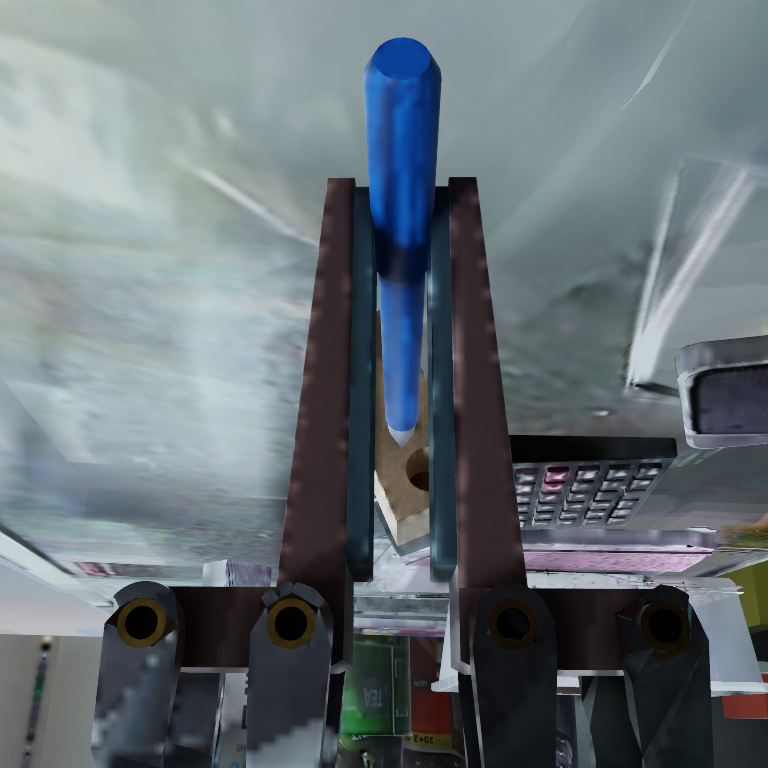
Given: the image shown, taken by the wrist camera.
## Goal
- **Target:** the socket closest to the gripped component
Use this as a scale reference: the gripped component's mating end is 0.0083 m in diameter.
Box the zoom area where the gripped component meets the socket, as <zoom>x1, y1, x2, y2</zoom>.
<zoom>330, 350, 510, 530</zoom>
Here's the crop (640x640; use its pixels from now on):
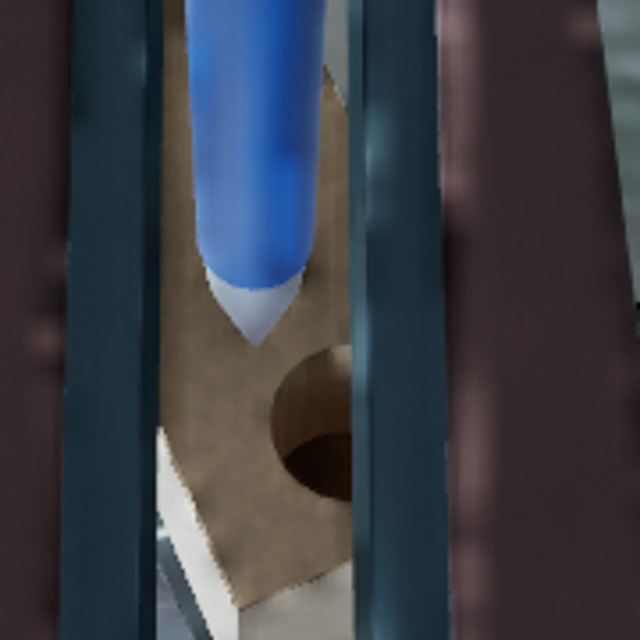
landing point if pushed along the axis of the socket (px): (255, 363)
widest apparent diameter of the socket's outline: 163 px
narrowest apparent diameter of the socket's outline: 155 px
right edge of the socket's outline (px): (432, 426)
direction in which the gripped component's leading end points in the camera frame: [0.02, 0.41, 0.91]
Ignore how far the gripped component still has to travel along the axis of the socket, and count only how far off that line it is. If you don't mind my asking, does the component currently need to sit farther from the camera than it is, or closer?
closer
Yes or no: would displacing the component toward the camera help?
Yes
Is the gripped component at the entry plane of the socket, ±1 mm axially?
no
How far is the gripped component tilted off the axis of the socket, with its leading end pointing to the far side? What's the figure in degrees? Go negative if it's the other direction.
-2
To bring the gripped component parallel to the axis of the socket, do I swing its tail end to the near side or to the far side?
near side
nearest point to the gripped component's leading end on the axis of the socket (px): (353, 400)
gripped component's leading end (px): (255, 340)
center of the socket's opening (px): (350, 422)
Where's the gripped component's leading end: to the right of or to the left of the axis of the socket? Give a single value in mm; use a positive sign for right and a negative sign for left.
-8
